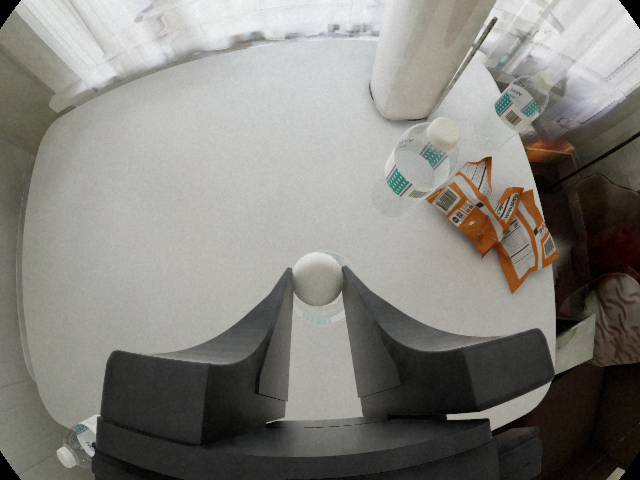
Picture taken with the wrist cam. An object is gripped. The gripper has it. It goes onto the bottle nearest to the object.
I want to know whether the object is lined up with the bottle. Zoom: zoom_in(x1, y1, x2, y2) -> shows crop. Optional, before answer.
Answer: zoom_in(270, 230, 370, 330)
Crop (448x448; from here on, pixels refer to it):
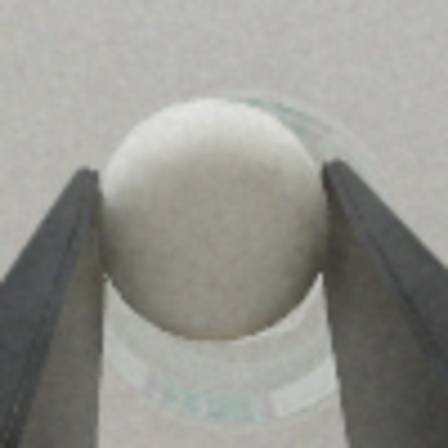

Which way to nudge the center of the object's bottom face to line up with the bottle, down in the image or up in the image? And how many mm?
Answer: 7 mm down

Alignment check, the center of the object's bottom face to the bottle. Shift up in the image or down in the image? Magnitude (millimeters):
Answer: 7 mm down

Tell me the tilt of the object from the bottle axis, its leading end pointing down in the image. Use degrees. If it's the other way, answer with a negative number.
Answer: -16

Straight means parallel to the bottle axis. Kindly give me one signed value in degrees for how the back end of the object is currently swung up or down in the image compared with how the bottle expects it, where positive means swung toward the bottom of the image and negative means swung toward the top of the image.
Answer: +16°
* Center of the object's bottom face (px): [211, 210]
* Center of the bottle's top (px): [248, 264]

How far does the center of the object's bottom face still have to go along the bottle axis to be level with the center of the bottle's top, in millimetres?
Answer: Can't tell exactly from nearly end-on: probably 19 to 37 mm. A side view would settle it.
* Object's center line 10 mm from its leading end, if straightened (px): [211, 208]
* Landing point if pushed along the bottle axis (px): [211, 214]
